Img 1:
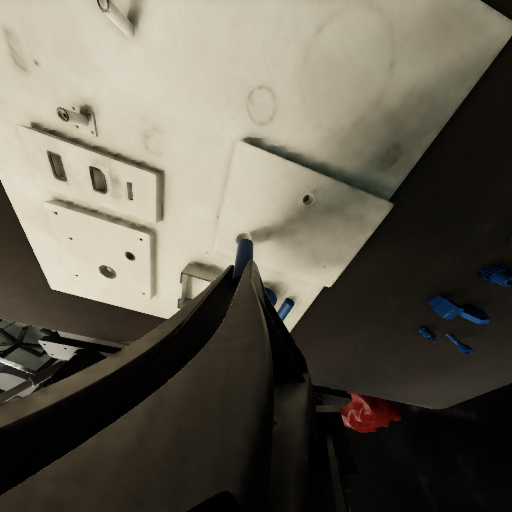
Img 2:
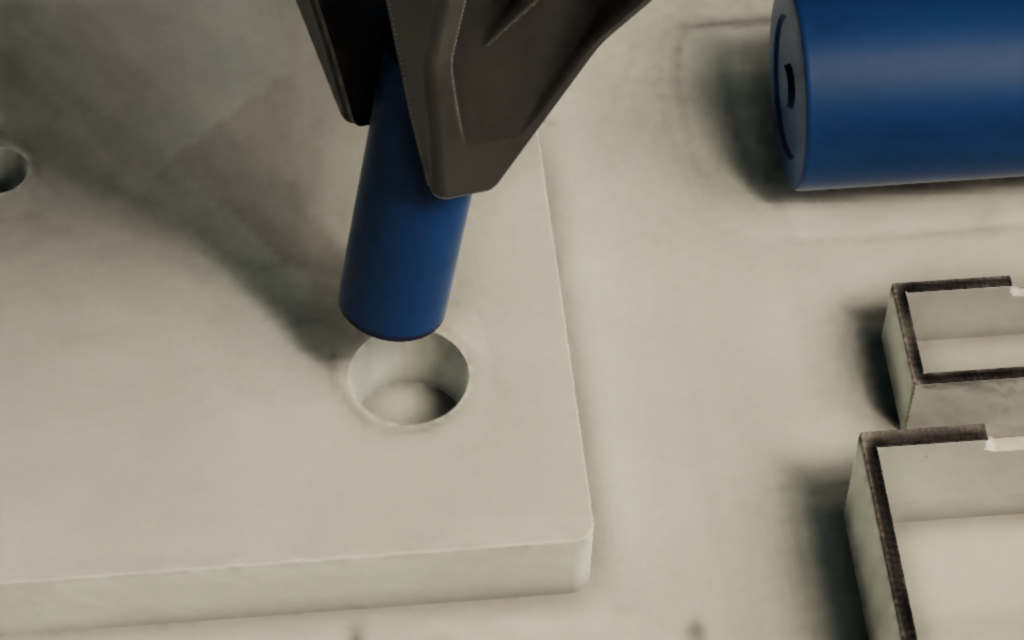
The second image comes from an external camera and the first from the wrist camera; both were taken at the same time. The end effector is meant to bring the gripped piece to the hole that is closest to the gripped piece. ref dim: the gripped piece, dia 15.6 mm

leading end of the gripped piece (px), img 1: (245, 244)
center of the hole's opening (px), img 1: (244, 240)
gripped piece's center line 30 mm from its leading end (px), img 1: (243, 265)
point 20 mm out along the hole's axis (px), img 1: (241, 248)
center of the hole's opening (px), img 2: (408, 374)
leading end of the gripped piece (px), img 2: (391, 304)
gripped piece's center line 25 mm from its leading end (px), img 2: (417, 177)
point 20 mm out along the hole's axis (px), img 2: (408, 290)
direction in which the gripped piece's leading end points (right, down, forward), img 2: [-0.17, 0.70, 0.70]
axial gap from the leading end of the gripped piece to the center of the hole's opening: 14 mm
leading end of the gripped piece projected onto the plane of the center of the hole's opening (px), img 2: (392, 361)
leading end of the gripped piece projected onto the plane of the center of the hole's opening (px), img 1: (247, 239)
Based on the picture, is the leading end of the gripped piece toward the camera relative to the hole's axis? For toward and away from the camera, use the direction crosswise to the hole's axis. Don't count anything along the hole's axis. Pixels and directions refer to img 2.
no
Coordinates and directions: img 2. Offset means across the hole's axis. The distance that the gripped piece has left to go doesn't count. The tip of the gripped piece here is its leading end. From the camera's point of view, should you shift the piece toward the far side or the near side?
The near side
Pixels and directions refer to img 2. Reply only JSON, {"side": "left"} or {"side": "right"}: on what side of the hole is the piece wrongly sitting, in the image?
{"side": "left"}
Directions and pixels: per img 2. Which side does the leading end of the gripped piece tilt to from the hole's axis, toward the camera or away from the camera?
toward
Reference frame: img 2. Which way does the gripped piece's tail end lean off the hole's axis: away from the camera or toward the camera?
away
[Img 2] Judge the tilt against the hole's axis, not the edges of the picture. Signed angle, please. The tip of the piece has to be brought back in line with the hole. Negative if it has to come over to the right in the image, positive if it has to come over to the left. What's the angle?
-9°
